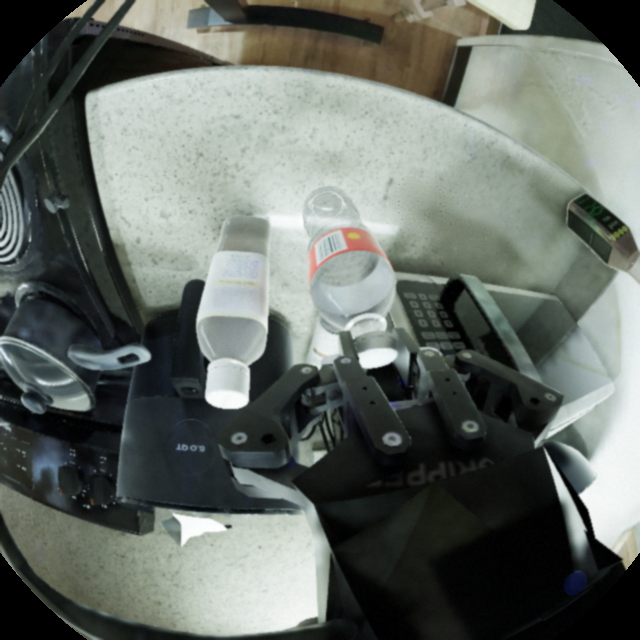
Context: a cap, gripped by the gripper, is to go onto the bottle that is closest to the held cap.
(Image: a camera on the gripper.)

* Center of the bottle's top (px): x=369, y=341
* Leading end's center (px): x=372, y=342
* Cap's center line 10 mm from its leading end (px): x=375, y=357
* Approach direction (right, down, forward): [-0.12, -0.74, 0.66]
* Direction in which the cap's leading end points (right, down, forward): [-0.06, -0.83, 0.55]
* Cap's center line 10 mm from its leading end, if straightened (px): x=376, y=355
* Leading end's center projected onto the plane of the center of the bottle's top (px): x=370, y=336
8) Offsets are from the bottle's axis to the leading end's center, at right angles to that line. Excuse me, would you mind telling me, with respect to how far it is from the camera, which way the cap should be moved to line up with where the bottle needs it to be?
Farther from the camera
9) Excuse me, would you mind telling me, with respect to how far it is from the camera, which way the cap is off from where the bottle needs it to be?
Too near the camera
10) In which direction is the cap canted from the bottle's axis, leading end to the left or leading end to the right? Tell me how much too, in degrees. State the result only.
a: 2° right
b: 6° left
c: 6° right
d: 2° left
c
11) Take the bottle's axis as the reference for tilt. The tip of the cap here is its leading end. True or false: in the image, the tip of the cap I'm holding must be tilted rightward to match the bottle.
False
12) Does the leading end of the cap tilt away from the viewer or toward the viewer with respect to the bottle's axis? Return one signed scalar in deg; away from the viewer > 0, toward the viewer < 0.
-6
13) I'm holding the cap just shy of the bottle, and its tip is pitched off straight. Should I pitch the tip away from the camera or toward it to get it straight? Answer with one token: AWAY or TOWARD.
AWAY
